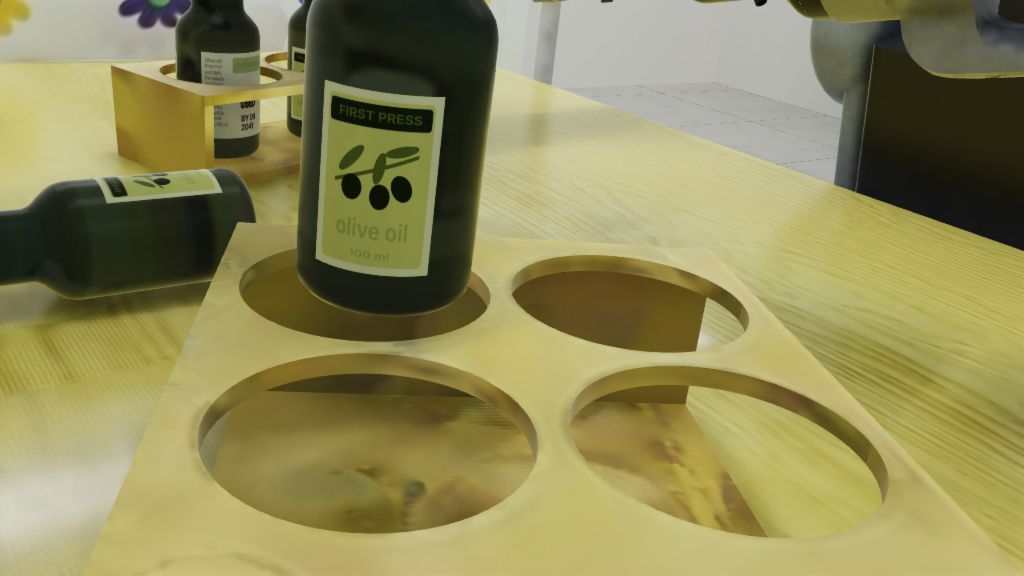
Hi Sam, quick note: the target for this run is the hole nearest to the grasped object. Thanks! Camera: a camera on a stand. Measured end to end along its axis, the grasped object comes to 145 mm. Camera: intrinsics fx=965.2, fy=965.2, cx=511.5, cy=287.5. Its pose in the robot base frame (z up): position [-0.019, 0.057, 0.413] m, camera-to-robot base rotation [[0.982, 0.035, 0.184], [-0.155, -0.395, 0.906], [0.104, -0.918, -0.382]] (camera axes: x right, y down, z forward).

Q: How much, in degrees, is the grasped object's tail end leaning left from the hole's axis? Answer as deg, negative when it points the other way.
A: -1.2
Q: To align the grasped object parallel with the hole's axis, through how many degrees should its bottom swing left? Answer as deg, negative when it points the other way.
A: -1.2
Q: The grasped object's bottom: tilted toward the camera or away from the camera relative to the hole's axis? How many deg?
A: Away, 0.7°
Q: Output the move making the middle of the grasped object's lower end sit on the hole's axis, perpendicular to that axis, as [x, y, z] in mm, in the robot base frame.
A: [-4.0, 5.5, 0.0]
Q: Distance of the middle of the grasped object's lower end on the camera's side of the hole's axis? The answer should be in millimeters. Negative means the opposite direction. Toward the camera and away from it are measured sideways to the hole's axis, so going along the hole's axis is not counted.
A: 5.3
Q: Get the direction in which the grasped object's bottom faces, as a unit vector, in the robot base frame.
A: [-0.02, 0.01, -1.00]
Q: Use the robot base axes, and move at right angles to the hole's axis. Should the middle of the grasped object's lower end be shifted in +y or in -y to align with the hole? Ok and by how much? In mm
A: +y, 5.5 mm
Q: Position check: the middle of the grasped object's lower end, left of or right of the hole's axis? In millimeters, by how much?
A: Right, 4.2 mm
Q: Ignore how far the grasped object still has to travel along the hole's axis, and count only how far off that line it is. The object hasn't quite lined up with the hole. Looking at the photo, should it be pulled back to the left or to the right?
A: It should be pulled back to the left.
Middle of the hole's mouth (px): (367, 286)
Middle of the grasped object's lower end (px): (383, 285)
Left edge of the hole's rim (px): (239, 279)
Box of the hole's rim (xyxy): [239, 242, 489, 341]
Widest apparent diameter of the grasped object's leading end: 159 px
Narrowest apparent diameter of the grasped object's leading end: 63 px
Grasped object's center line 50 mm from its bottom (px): (397, 105)
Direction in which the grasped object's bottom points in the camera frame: [-0.13, 0.91, 0.39]
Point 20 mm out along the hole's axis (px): (370, 218)
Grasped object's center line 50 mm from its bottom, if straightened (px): (393, 104)
